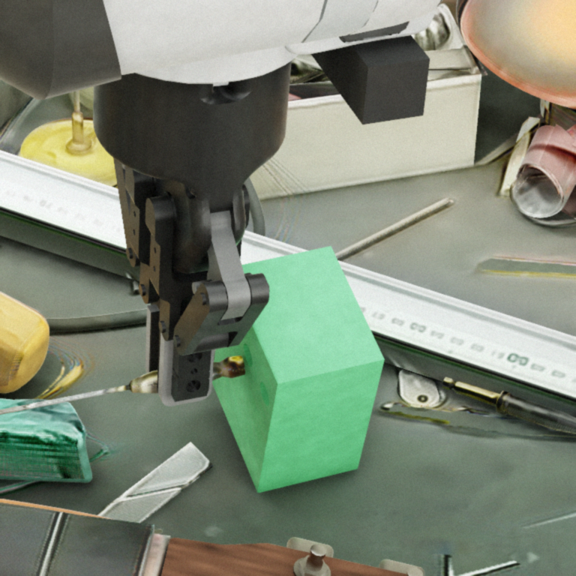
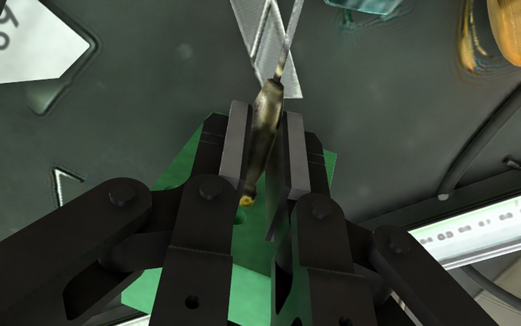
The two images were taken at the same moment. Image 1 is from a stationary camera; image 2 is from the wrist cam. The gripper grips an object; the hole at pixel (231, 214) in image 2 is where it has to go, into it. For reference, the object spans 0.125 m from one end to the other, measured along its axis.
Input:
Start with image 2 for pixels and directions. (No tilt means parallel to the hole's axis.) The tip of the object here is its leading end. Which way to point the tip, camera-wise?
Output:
Toward the camera.

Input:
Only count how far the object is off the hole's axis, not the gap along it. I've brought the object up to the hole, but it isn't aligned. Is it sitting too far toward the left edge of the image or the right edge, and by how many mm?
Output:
The right edge, 2 mm

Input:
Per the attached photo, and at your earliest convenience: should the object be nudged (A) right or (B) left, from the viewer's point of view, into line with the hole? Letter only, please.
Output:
B

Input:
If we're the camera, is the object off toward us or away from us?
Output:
away from us

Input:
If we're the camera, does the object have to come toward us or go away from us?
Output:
toward us

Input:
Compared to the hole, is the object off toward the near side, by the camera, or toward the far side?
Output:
Toward the far side, 8 mm.
